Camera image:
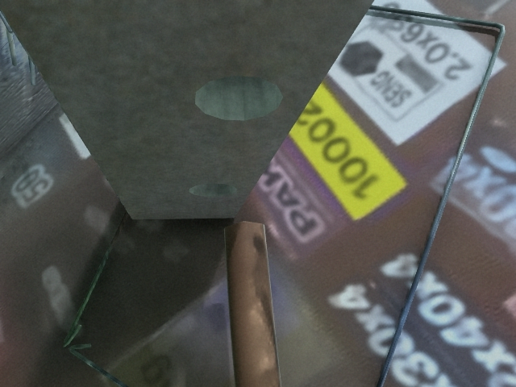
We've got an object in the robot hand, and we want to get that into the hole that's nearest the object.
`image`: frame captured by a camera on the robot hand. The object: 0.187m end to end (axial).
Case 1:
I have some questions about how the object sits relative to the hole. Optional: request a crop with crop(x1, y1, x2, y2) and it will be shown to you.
crop(100, 150, 320, 370)
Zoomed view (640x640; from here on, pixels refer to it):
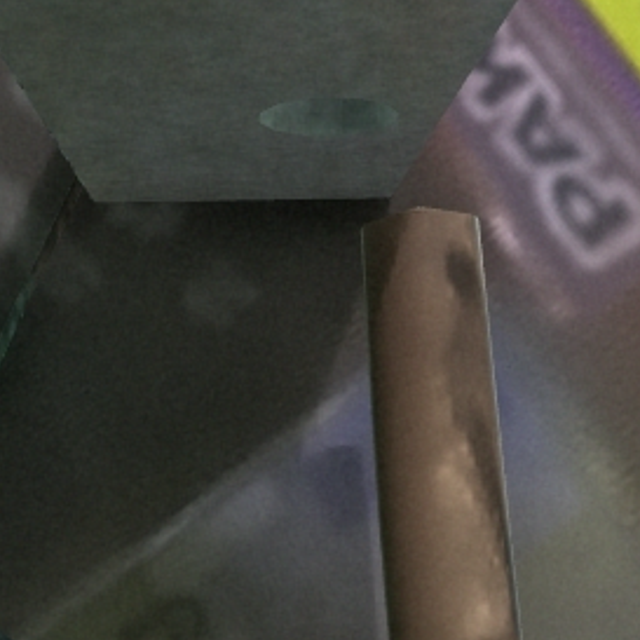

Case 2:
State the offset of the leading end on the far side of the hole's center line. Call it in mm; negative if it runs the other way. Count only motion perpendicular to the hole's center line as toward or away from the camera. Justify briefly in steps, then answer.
Leading end at [421, 206], hole at [329, 117]
Gap along the axis ≈ 9.0 mm
Pushed straight in, it lands at [417, 134]
Its miss has a component of 19.7 px away from the camera
Scale that way ≈ 2.31 px/mm
Offset = 19.7 / 2.31 = 8.5 mm
Answer: 8.5
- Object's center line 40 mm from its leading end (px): [442, 564]
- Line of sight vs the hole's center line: 74°
